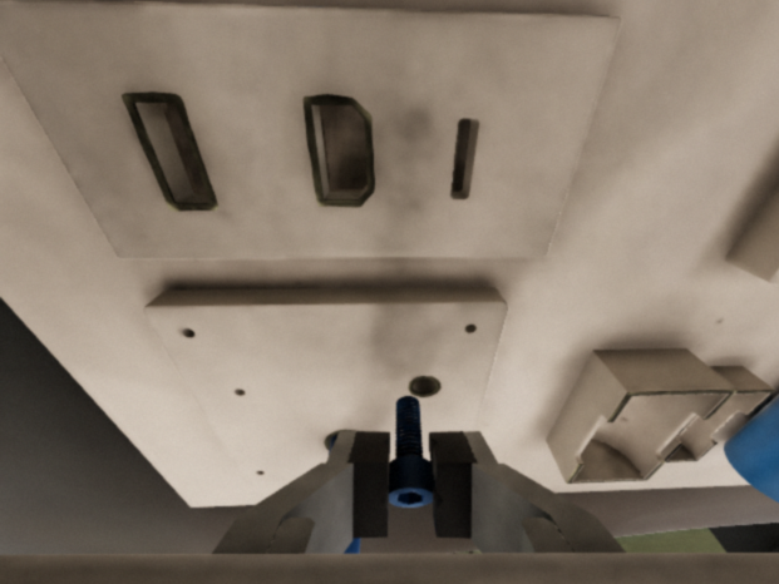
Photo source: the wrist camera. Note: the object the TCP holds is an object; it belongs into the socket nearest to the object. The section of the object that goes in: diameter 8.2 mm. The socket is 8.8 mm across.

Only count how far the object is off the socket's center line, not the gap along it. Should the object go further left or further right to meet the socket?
right
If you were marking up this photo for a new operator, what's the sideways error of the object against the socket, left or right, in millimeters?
Left, 6.6 mm
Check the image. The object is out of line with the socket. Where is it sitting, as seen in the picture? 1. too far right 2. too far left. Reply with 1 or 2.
2
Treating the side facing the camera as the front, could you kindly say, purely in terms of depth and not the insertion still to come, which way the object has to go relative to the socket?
Toward the back
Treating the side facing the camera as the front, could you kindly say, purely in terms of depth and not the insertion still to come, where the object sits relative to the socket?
In front of it
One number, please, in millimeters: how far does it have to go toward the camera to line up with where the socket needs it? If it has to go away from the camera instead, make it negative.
-4.3 mm
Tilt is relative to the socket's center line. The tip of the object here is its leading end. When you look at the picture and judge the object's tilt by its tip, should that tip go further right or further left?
The tip should go further left.
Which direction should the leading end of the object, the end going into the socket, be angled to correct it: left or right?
left
